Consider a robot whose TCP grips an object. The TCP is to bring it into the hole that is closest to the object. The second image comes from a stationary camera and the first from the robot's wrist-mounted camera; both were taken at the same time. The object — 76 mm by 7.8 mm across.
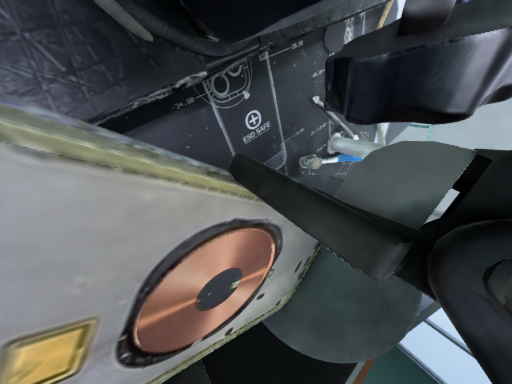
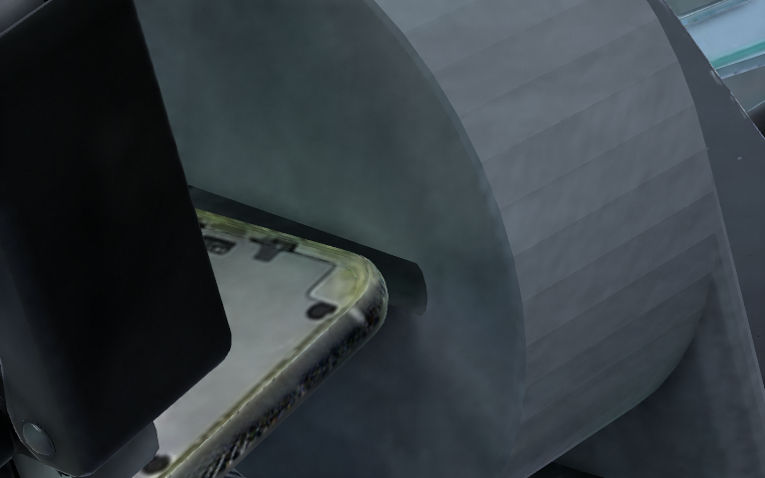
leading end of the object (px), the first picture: x=308, y=257
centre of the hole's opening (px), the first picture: x=306, y=257
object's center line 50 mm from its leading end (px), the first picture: x=262, y=270
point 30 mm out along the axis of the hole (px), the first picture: x=294, y=266
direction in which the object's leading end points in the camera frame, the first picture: [0.65, 0.17, 0.74]
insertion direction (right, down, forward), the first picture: [0.48, 0.17, 0.86]
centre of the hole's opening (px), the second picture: x=267, y=236
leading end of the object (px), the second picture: x=249, y=232
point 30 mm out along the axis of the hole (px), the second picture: x=134, y=303
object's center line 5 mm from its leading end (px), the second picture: x=230, y=248
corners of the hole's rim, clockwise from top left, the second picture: x=124, y=162, x=424, y=265, x=429, y=319, x=132, y=210
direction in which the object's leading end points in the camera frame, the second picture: [0.61, -0.55, 0.57]
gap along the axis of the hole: 2.7 mm
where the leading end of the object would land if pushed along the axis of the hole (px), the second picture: x=260, y=226
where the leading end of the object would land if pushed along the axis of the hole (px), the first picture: x=309, y=257
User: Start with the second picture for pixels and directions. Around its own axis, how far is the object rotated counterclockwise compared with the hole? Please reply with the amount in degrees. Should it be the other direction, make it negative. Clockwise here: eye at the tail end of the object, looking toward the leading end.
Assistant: -1
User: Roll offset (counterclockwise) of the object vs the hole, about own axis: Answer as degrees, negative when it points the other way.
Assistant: -1
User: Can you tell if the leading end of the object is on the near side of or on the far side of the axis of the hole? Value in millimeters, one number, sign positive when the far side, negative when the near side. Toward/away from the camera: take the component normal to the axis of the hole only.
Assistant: +0.6
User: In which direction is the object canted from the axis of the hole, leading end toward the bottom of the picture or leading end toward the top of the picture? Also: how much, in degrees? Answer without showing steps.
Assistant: up, 12°
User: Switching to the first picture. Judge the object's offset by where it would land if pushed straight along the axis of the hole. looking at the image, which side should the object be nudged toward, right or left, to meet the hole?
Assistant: left
